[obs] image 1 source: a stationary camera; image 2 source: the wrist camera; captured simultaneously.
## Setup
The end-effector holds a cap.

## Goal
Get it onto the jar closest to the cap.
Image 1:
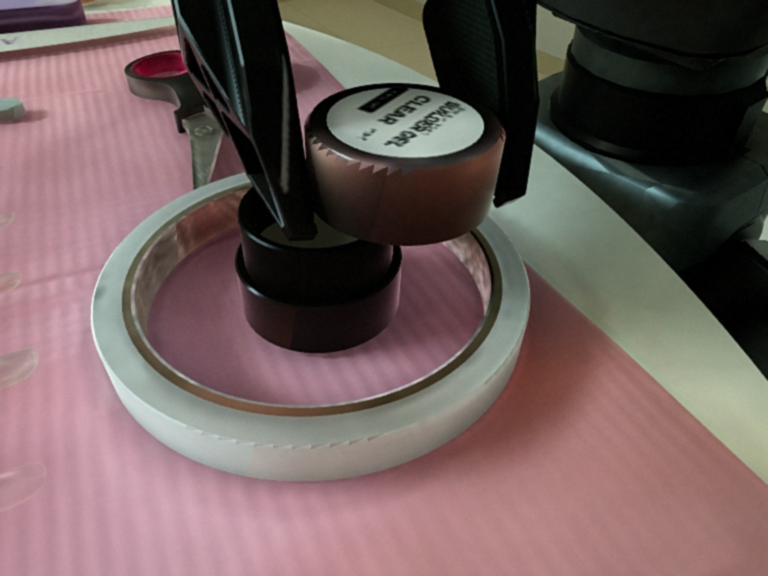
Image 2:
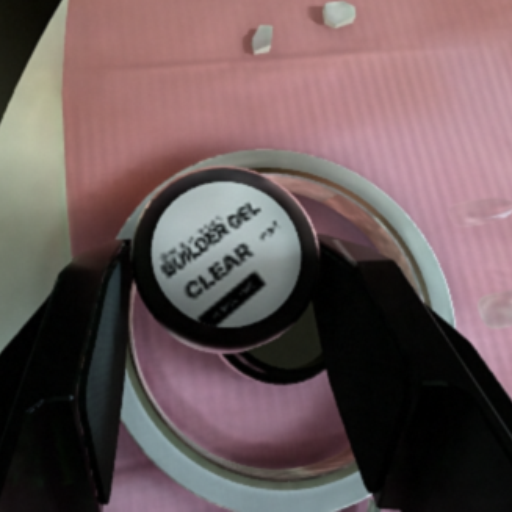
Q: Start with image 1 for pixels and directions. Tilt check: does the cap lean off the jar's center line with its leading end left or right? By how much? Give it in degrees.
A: 1 degree left

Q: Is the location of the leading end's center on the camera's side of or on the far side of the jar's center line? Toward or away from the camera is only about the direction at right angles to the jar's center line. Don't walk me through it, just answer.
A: Camera's side

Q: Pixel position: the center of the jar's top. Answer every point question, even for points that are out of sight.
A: (316, 204)

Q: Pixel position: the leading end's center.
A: (399, 192)

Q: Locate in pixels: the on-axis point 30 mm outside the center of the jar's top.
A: (307, 58)

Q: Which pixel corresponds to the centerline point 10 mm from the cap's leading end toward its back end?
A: (402, 147)

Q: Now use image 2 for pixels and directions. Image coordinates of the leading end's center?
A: (221, 268)

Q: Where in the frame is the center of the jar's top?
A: (288, 302)

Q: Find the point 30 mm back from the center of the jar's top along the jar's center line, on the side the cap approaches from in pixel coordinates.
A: (327, 279)

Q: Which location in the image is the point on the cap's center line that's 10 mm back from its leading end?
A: (225, 258)

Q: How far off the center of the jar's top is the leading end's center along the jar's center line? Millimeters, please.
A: 4.4 mm

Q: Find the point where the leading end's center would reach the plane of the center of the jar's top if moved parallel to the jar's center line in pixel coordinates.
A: (220, 272)

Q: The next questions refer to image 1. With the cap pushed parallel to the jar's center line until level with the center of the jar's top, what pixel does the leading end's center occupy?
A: (398, 210)
